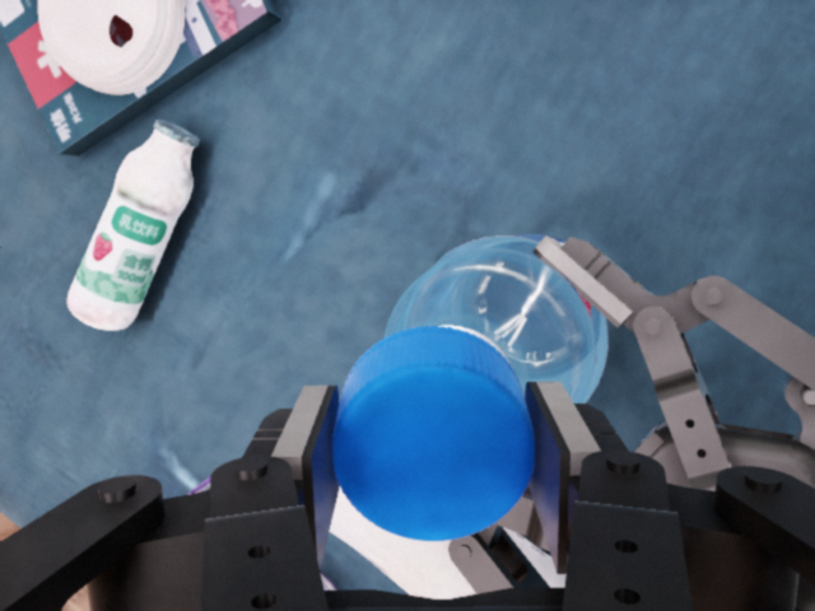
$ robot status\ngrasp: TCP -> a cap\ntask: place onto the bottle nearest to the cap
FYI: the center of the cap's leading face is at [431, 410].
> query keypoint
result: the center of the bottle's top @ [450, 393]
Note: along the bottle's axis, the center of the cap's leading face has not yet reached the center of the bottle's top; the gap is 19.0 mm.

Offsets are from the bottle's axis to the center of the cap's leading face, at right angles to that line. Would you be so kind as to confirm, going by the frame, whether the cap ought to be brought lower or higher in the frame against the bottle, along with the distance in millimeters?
Lower, 0.6 mm
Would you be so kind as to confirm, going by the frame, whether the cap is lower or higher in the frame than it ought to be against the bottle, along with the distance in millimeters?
Higher, 0.6 mm
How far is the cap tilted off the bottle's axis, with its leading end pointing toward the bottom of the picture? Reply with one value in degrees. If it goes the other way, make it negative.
-12
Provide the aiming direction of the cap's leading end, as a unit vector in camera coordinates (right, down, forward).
[0.02, -0.33, 0.94]
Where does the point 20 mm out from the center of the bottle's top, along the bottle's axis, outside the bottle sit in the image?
[430, 414]
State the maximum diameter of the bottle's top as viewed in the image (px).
138
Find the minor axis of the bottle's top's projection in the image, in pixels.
128
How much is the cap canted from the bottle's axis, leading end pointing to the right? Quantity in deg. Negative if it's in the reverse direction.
-14
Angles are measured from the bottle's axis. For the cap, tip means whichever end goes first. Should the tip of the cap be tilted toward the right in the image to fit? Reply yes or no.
yes
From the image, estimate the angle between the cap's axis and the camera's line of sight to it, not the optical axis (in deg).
28
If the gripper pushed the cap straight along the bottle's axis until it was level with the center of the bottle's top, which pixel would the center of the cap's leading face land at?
[450, 390]
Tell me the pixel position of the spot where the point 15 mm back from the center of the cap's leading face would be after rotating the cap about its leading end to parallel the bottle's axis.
[414, 430]
